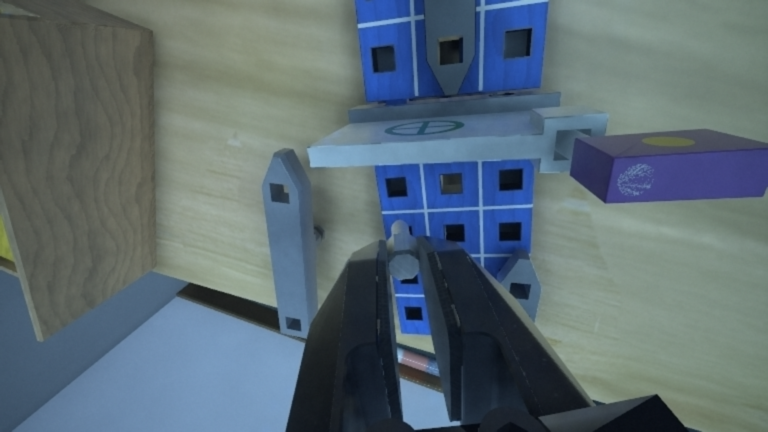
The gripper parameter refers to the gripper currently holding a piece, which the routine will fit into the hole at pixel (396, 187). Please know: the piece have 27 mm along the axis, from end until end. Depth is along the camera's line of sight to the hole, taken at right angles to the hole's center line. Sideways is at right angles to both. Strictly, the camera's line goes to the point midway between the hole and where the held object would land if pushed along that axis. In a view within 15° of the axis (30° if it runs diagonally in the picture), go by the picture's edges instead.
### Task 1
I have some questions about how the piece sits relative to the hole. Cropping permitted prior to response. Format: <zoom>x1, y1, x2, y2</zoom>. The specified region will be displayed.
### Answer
<zoom>350, 170, 480, 300</zoom>
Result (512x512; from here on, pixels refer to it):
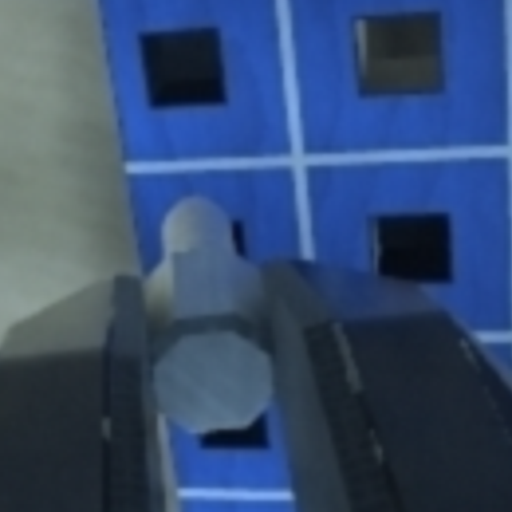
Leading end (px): (195, 213)
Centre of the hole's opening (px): (183, 69)
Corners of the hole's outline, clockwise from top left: (141, 35), (215, 30), (224, 102), (151, 106)
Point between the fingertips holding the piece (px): (202, 293)
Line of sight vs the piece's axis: 29°
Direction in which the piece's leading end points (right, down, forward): [-0.01, -0.46, 0.89]
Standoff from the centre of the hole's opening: 14.6 mm
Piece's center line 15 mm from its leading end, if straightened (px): (165, 291)
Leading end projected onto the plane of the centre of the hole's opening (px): (218, 153)
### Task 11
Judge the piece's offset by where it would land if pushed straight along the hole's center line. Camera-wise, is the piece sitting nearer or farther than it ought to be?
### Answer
farther
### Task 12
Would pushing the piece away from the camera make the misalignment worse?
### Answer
Yes
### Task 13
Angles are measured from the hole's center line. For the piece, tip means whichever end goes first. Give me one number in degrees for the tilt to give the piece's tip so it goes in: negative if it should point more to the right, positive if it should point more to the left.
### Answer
-13°
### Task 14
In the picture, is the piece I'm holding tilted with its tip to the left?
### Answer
Yes
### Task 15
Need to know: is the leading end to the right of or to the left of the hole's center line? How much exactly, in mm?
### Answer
7.0 mm right
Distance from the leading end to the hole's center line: 10.1 mm
